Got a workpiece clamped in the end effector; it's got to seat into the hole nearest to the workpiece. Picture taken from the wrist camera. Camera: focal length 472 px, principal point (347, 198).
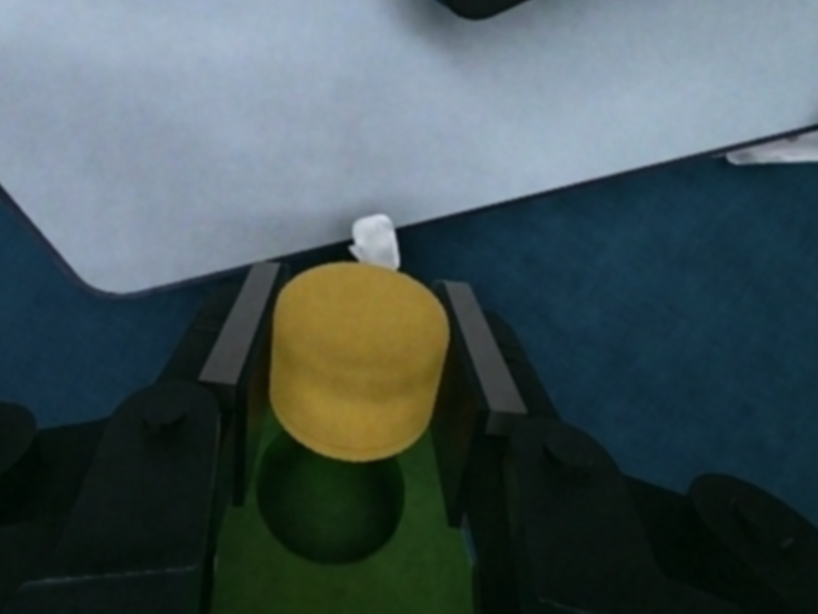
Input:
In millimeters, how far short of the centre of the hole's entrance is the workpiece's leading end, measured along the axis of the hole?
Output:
33.1 mm
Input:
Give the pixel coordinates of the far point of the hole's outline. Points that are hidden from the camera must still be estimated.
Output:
(343, 417)
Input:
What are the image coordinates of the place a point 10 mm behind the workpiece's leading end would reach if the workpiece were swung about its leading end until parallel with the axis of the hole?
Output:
(358, 346)
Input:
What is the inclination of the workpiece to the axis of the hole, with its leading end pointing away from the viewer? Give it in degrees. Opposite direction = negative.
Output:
0
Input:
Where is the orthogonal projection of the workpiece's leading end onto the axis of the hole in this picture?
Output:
(351, 372)
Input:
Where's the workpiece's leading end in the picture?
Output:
(351, 386)
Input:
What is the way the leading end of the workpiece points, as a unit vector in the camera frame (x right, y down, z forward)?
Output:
[-0.10, 0.90, 0.43]
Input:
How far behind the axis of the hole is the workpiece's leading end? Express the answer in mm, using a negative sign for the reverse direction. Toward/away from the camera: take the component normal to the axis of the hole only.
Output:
-3.4
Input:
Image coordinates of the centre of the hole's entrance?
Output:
(331, 479)
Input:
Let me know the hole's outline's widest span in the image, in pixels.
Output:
153 px
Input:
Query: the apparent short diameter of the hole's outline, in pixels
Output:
144 px
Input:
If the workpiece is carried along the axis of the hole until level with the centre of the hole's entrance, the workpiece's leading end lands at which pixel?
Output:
(331, 495)
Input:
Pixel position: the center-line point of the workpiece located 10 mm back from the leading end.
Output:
(357, 345)
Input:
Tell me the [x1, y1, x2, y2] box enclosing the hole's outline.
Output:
[255, 416, 405, 564]
